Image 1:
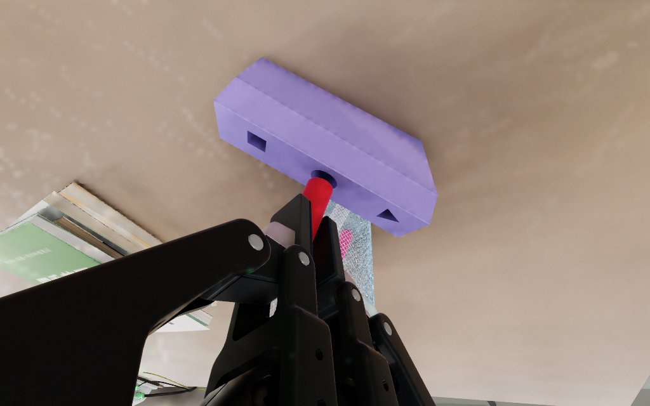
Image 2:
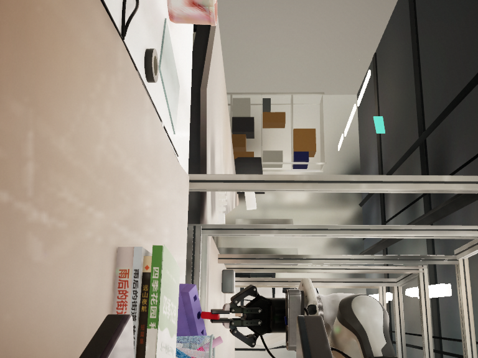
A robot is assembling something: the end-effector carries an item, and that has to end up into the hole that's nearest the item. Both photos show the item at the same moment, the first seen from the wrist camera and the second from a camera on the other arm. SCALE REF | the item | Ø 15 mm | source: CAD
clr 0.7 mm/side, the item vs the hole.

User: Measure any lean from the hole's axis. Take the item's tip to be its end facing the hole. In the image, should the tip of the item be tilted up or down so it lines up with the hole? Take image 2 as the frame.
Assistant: up
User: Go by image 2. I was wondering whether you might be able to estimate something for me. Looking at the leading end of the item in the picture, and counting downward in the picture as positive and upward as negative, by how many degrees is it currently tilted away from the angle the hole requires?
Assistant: +2°
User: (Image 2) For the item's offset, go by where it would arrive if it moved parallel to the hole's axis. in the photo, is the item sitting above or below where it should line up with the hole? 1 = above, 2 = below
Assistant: 1
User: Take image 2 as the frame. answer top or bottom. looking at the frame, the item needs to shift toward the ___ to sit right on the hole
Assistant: bottom
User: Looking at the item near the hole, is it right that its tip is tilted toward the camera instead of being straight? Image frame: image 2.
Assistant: Yes
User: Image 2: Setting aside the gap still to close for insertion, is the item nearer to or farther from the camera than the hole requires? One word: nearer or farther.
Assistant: farther
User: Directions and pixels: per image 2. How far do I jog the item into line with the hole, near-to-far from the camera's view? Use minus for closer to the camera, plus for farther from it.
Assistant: -1.9 mm
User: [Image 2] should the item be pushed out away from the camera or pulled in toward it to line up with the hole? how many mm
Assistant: pulled in toward the camera, 1.9 mm
